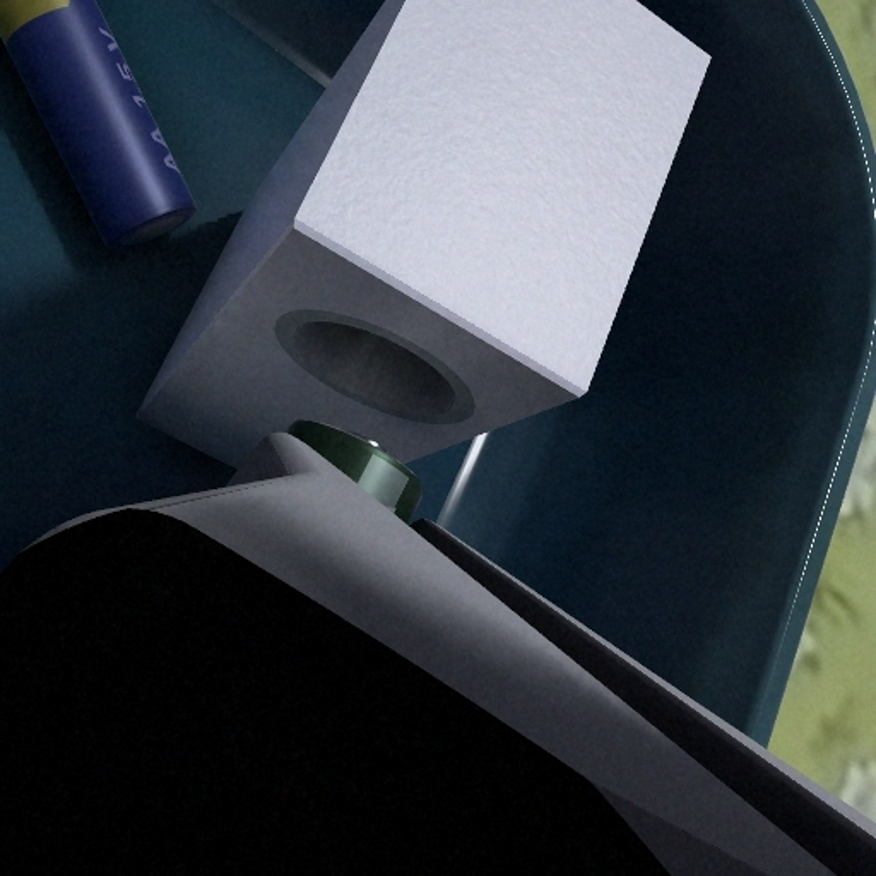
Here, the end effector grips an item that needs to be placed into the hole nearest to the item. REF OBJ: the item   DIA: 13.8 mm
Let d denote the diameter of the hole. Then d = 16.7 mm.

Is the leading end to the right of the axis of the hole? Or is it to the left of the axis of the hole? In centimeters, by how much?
0.2 cm right

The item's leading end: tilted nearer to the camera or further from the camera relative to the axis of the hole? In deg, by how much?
4° nearer

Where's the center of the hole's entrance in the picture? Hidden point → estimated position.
(374, 370)

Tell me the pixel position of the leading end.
(366, 441)

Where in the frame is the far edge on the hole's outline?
(362, 398)

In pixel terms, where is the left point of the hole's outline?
(292, 334)

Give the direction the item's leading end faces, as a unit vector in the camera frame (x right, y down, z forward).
[0.43, -0.86, 0.26]

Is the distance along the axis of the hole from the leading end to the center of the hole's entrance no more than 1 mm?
no

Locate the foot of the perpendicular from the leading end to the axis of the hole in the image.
(346, 431)

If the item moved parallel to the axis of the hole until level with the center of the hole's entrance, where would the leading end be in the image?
(393, 380)
